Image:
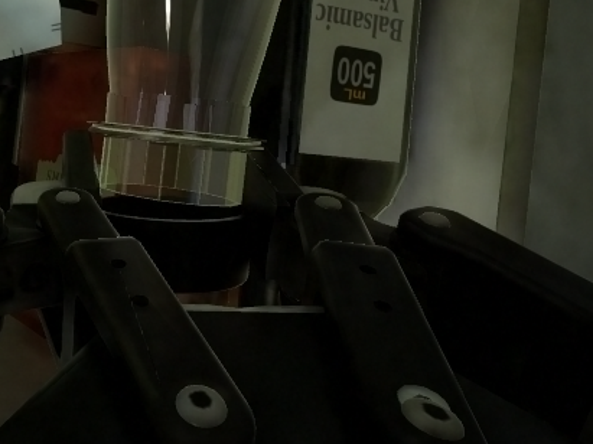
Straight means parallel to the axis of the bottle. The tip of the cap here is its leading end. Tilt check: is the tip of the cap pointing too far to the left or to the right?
left
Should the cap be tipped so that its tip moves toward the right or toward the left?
Its tip should move toward the right.
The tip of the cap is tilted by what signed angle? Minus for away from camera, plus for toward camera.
+2°
